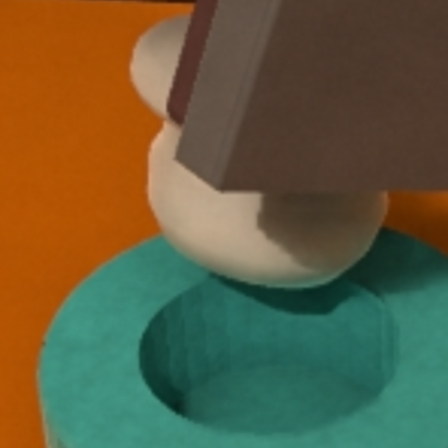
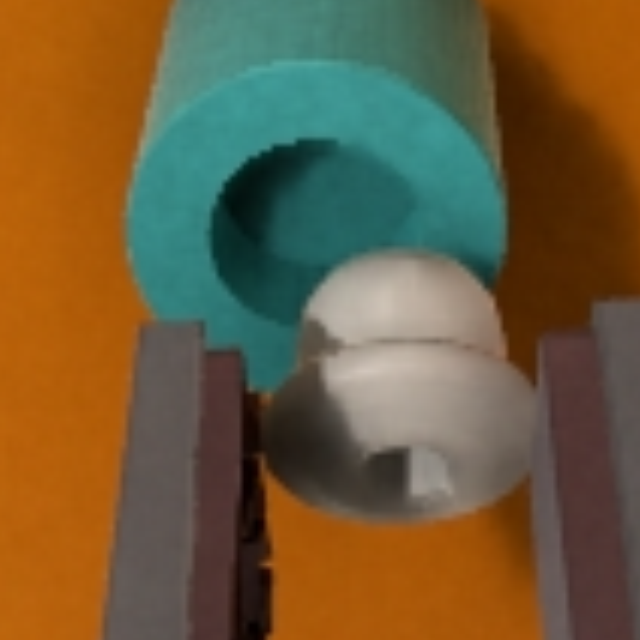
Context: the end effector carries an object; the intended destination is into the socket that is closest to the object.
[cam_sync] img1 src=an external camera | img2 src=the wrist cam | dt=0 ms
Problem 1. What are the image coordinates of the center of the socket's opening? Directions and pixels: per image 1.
(269, 347)
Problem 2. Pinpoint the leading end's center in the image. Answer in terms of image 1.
(251, 245)
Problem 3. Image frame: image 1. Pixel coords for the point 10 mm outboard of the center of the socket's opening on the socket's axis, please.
(257, 195)
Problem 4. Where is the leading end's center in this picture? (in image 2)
(398, 294)
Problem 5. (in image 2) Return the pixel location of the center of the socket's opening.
(316, 236)
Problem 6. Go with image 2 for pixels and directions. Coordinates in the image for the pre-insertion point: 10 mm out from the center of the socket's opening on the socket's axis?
(310, 337)
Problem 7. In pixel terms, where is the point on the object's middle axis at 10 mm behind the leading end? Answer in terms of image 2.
(403, 446)
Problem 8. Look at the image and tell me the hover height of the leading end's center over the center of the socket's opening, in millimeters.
2.4 mm
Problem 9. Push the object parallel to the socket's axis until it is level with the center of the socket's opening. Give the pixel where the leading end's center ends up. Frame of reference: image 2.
(398, 271)
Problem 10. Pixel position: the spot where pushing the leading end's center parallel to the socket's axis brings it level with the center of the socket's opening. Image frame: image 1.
(254, 280)
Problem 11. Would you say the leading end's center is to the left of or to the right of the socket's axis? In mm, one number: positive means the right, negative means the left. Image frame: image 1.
-0.5
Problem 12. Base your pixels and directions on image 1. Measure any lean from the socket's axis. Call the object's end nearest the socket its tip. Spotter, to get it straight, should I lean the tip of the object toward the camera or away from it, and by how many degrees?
Away from the camera, 12.5°
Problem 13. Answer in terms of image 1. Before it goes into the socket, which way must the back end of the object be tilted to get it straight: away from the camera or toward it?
The back end must be tilted 12.5° toward the camera.
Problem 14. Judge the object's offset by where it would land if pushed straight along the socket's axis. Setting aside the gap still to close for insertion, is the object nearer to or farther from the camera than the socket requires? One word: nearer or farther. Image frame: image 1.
farther
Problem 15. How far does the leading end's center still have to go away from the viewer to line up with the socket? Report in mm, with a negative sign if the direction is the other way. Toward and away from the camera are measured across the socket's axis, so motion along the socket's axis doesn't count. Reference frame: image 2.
-2.5
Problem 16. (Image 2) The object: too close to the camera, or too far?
Too far
